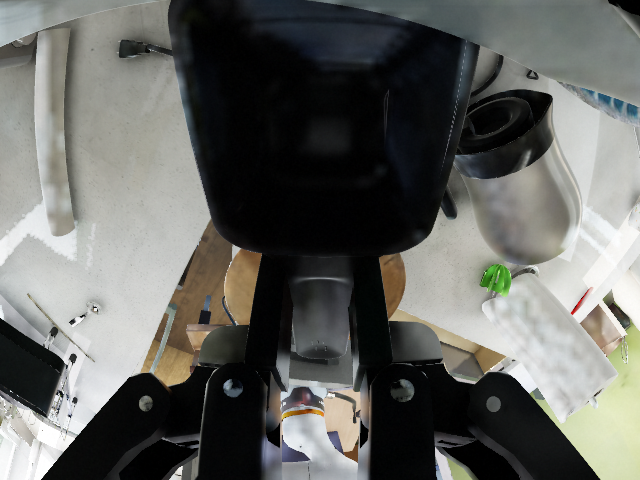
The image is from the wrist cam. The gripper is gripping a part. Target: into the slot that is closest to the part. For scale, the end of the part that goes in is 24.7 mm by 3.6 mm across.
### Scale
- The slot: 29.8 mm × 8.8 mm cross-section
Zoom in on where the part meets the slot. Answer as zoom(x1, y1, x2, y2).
zoom(230, 230, 480, 480)
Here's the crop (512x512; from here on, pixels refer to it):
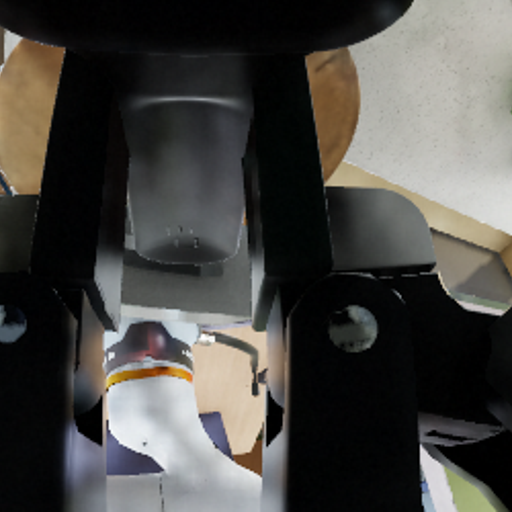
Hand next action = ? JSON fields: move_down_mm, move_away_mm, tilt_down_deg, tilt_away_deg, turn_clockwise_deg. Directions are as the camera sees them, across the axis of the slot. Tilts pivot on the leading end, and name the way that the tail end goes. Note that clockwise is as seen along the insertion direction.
{"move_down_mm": -1.5, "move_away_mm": 0.3, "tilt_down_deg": 13, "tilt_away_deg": 19, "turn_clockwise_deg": 1}
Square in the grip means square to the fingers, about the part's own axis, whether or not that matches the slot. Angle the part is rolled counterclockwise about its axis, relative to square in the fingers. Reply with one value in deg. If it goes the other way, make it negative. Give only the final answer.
-1
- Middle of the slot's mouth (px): (174, 257)
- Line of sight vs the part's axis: 14 degrees
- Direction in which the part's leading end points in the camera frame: [-0.01, 0.59, 0.81]
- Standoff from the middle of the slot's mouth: 6.9 mm
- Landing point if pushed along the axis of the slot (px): (175, 263)
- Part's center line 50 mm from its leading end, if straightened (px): (290, 209)
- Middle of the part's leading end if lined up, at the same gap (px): (184, 252)
